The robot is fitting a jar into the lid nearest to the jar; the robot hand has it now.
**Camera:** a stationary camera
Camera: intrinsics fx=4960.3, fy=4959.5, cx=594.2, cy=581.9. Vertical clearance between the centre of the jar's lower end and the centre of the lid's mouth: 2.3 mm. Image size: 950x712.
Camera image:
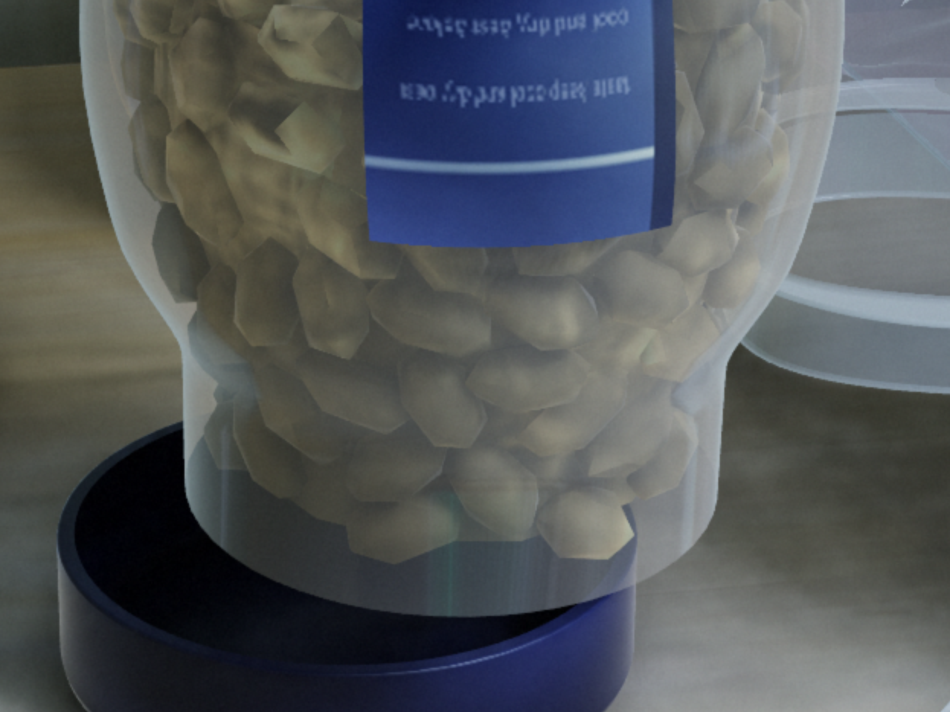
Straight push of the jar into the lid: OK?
No. Shift the jar 11.8 mm left and 5.8 mm towards the camera. Then push it straight in.
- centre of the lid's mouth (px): (347, 527)
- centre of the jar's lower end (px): (451, 485)
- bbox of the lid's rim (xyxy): [76, 403, 618, 665]
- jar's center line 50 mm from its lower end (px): (454, 85)
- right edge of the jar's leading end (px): (717, 486)
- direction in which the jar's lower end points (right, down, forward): [-0.02, 0.87, 0.49]
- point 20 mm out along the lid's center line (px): (347, 370)
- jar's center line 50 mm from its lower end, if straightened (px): (455, 84)
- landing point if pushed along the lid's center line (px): (451, 503)
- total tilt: 0.2 degrees
